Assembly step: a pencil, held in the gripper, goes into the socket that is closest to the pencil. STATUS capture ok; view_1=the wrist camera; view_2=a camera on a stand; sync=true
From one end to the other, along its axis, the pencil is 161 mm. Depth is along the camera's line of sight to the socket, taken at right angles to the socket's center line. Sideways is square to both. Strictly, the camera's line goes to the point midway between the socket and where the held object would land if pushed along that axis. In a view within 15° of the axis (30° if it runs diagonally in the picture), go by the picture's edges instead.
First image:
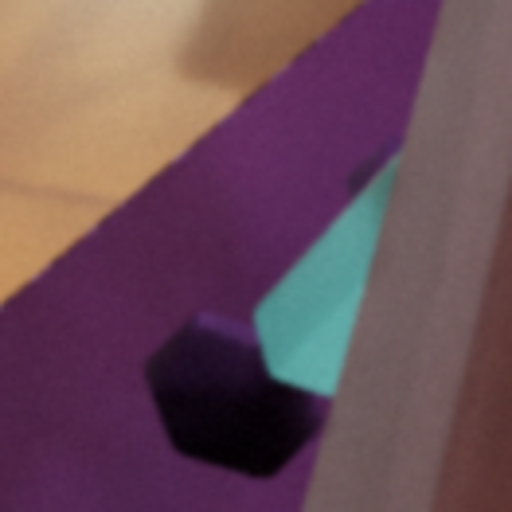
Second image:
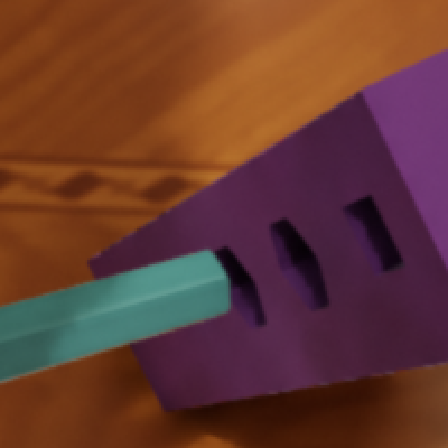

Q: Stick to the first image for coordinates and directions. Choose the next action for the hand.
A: Swing the pencil's rear end 7° left and 13° away from the camera, pivoting on its leading end. Move the pencil 2.7 mm left. Then guide it straight in.
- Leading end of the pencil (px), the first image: [312, 334]
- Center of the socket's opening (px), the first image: [233, 394]
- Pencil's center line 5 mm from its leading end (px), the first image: [335, 310]
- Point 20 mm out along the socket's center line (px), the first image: [322, 232]
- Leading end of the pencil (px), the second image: [213, 282]
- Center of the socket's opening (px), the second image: [298, 265]
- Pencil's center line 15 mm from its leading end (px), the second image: [104, 314]
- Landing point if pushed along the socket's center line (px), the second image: [288, 245]
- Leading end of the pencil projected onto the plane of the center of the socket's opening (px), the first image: [264, 418]
